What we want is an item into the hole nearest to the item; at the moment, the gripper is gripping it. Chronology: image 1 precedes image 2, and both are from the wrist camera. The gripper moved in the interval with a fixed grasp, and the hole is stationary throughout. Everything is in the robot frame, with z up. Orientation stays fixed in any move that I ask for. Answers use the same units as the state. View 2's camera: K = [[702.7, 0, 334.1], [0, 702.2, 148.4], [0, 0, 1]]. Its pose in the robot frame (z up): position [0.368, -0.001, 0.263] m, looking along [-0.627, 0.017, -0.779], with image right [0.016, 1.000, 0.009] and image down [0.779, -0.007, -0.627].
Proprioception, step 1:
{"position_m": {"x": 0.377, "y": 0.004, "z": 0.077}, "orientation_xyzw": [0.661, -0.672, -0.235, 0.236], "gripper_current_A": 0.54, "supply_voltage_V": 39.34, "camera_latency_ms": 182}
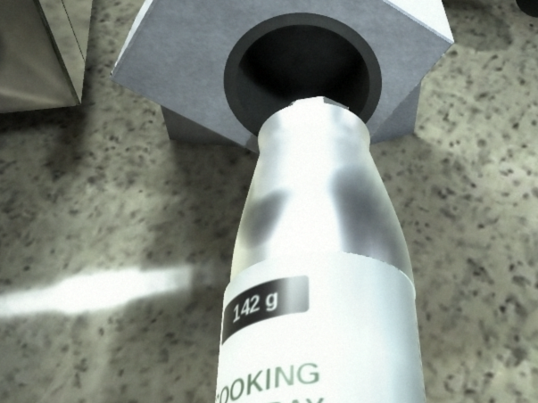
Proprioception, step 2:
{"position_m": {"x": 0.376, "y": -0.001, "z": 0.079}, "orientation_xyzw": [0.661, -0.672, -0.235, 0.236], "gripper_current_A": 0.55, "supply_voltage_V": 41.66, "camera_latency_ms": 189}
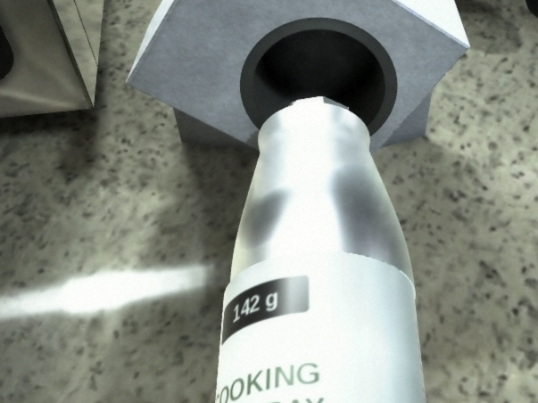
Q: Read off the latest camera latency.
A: 189 ms
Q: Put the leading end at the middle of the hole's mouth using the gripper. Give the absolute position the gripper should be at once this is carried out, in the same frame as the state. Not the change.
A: {"x": 0.364, "y": 0.000, "z": 0.082}
